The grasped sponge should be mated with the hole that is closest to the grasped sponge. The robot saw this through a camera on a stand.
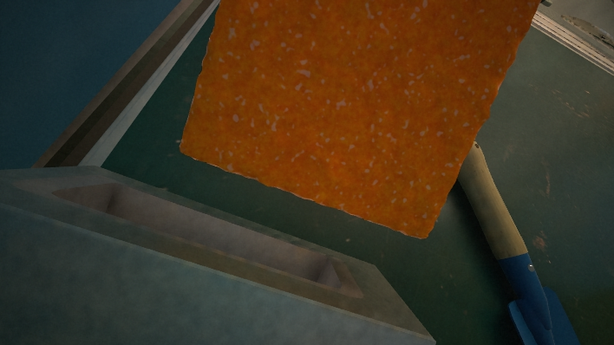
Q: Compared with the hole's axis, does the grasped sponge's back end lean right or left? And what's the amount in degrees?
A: Left, 2.1°

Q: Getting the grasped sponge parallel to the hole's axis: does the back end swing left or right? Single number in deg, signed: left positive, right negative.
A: -2.1

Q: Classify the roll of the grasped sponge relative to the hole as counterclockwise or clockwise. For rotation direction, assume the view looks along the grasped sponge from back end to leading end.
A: Clockwise

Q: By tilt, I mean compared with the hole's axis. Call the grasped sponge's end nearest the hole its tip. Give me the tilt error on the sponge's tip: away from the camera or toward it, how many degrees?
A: Away from the camera, 6.7°

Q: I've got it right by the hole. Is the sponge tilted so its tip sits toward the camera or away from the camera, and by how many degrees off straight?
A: Tip away from the camera, 6.7°

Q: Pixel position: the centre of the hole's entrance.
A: (221, 233)

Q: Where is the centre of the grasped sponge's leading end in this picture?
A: (309, 193)

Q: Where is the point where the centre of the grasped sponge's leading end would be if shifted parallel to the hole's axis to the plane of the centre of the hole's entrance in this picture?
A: (284, 253)
